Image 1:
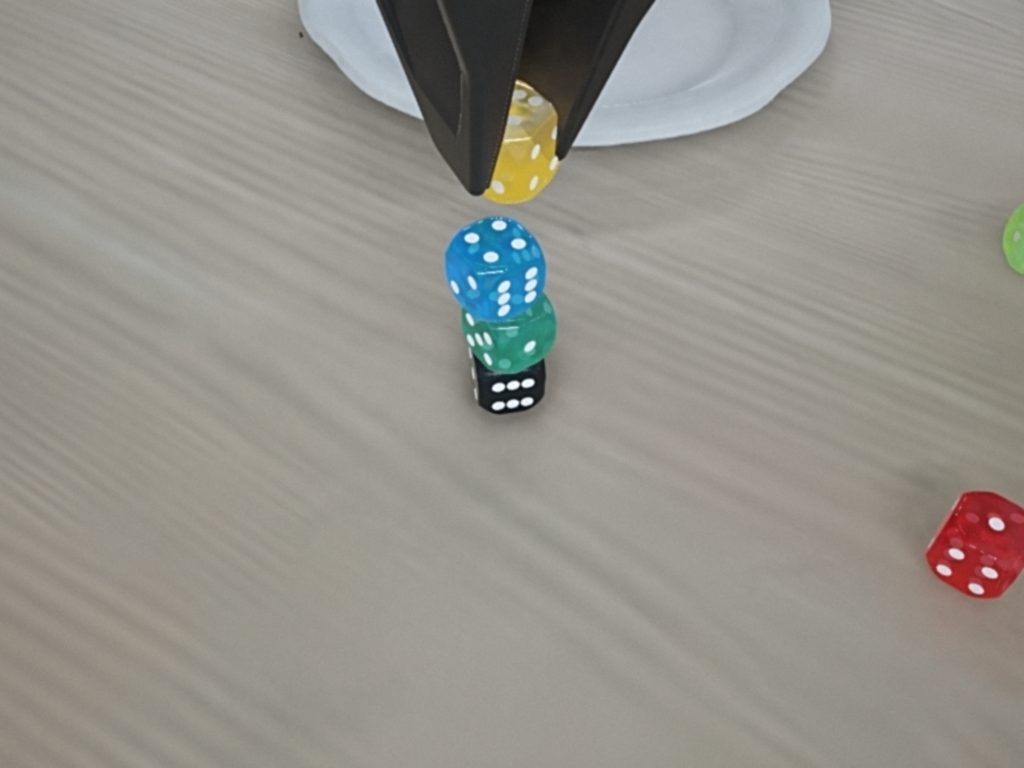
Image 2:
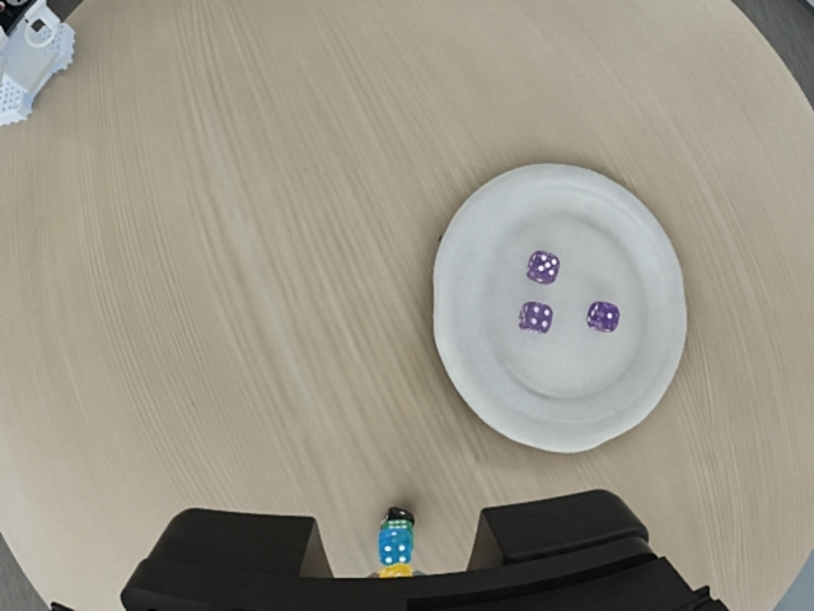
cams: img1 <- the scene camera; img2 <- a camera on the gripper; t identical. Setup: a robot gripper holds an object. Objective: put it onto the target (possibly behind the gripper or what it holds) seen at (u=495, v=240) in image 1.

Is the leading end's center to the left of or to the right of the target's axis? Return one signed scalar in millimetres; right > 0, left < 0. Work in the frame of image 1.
1.8

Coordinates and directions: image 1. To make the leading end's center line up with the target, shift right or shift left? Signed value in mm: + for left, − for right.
1.8

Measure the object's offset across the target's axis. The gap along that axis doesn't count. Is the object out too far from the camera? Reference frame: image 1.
No

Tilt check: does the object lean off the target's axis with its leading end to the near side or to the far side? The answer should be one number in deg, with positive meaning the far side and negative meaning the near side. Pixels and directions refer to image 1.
0

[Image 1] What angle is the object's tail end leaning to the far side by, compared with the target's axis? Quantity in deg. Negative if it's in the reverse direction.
0
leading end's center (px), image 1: [506, 177]
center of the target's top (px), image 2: [395, 554]
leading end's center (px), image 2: [397, 577]
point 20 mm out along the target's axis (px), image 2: [396, 577]
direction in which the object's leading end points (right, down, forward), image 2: [-0.06, 0.11, 0.99]
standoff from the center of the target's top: 15.6 mm
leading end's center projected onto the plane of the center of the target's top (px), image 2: [396, 559]
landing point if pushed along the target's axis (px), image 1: [505, 248]

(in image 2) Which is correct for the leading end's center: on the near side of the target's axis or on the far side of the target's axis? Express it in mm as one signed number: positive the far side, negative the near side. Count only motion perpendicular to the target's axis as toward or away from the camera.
2.6

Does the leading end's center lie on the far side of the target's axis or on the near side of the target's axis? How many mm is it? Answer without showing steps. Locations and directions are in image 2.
2.6 mm to the far side
